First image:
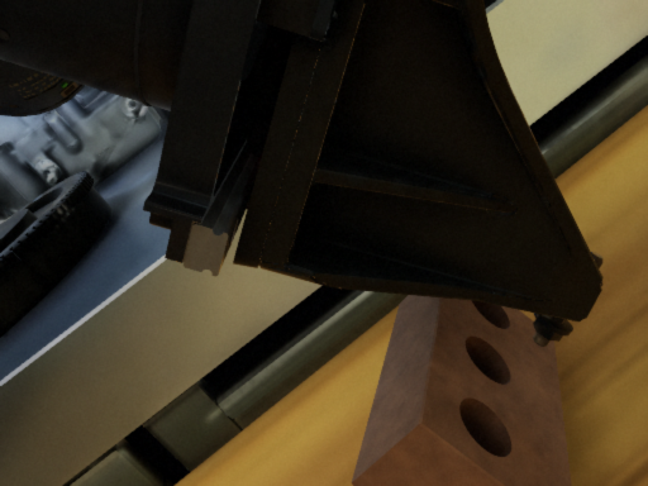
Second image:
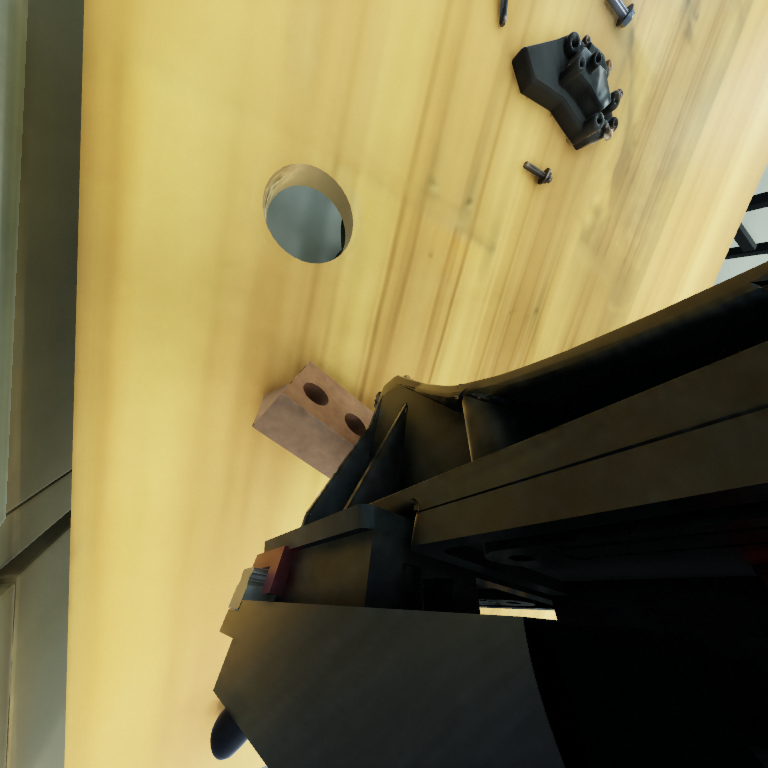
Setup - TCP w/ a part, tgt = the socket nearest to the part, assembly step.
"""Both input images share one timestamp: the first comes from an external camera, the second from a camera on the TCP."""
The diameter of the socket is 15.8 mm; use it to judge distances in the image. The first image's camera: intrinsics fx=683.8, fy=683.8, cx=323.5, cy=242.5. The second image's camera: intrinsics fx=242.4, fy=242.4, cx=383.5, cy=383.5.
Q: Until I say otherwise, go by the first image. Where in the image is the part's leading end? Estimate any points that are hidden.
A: (539, 342)
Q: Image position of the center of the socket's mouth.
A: (488, 359)
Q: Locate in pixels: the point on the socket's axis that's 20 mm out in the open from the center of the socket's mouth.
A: (541, 313)
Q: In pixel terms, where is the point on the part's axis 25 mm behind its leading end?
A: (592, 263)
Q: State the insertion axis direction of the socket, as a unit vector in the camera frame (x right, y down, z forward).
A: [-0.57, 0.68, 0.47]
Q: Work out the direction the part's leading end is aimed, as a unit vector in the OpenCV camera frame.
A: [-0.39, 0.83, 0.40]
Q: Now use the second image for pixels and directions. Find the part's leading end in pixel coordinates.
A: (376, 406)
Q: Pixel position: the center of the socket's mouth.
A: (355, 424)
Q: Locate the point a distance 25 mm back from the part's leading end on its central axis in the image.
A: (405, 379)
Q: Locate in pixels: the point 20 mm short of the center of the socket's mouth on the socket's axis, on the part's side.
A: (380, 401)
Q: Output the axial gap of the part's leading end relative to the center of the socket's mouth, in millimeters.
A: 14 mm
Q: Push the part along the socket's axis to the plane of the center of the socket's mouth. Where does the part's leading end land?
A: (359, 422)
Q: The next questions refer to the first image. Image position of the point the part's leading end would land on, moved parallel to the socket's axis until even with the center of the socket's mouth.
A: (501, 374)
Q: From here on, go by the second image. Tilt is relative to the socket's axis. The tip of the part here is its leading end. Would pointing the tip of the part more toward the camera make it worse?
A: No
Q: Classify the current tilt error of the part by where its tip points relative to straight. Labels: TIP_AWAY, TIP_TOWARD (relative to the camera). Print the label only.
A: TIP_AWAY
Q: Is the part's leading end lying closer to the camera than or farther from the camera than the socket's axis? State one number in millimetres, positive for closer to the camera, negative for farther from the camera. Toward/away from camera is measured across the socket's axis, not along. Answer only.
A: -5
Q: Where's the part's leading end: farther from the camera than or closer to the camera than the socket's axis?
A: Farther
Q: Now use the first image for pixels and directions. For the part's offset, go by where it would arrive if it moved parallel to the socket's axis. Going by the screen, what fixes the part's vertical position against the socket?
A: Bring it higher
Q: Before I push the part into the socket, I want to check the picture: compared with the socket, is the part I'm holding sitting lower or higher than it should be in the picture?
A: lower
